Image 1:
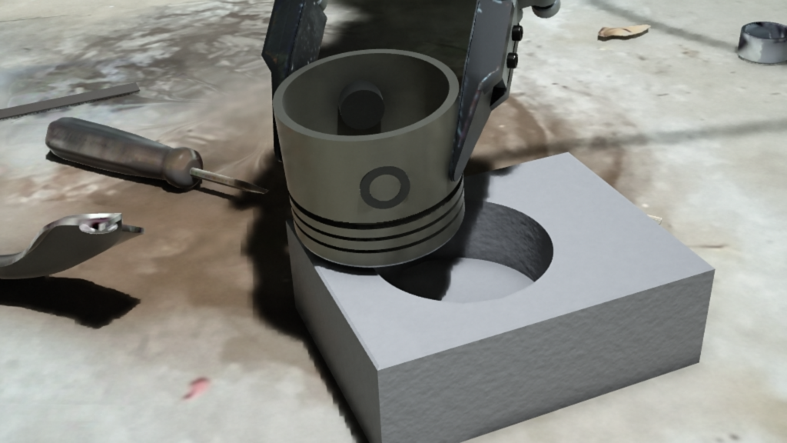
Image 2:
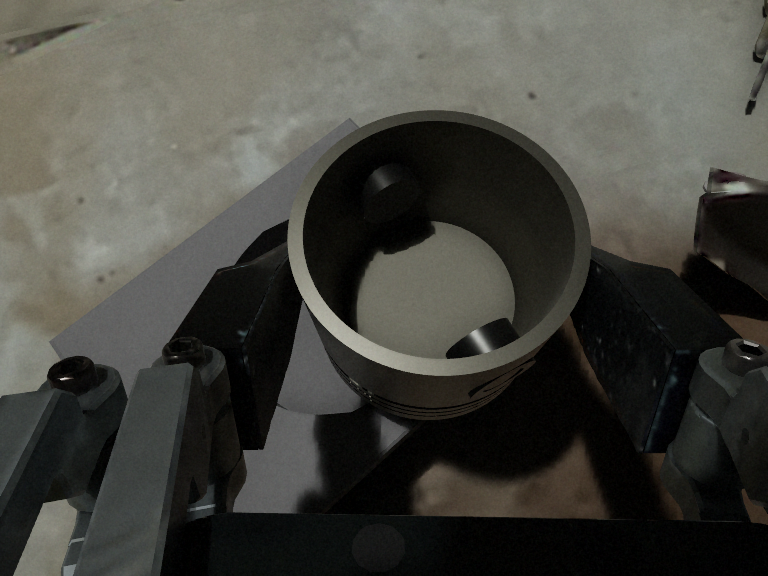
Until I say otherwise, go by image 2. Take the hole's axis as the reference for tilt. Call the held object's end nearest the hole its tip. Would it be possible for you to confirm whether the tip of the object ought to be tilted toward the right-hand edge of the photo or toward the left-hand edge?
It ought to be tilted toward the right-hand edge.
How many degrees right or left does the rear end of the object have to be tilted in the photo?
2° left.
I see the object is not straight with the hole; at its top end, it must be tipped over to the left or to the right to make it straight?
It must be tipped to the left.
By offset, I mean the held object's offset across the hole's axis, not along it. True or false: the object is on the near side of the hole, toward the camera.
True
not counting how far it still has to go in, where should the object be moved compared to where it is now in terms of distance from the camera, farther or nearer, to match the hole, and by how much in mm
farther, 10.8 mm
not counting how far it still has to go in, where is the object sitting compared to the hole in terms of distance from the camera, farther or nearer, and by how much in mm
nearer, 10.8 mm
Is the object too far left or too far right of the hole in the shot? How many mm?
Right, 29.4 mm
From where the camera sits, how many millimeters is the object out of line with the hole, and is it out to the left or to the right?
29.4 mm, to the right
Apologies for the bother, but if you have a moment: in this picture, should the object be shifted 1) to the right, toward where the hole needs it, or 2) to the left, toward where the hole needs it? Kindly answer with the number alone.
2
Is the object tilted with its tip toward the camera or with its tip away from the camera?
It's tilted 5° with its tip toward the camera.
